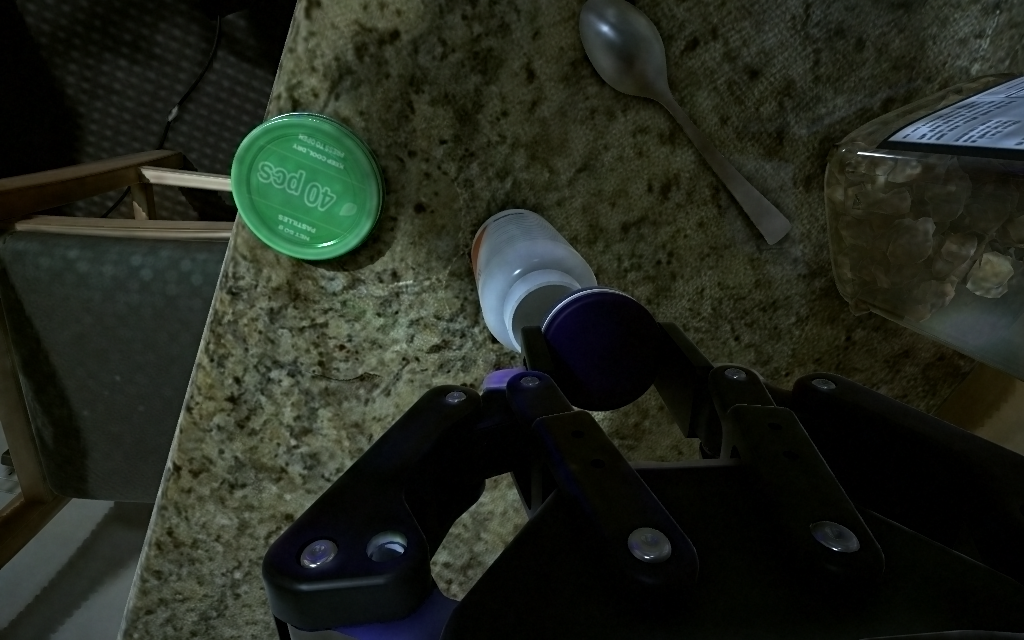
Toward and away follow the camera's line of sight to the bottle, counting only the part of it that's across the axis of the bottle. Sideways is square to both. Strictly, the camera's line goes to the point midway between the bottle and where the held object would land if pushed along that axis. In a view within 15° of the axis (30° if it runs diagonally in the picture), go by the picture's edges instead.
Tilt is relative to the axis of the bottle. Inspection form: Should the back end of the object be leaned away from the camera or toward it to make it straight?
The back end should be leaned 11° away from the camera.
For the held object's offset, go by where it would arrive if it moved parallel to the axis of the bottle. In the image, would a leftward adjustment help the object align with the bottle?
Yes
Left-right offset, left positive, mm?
-9.6 mm
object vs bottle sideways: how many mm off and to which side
9.6 mm, right
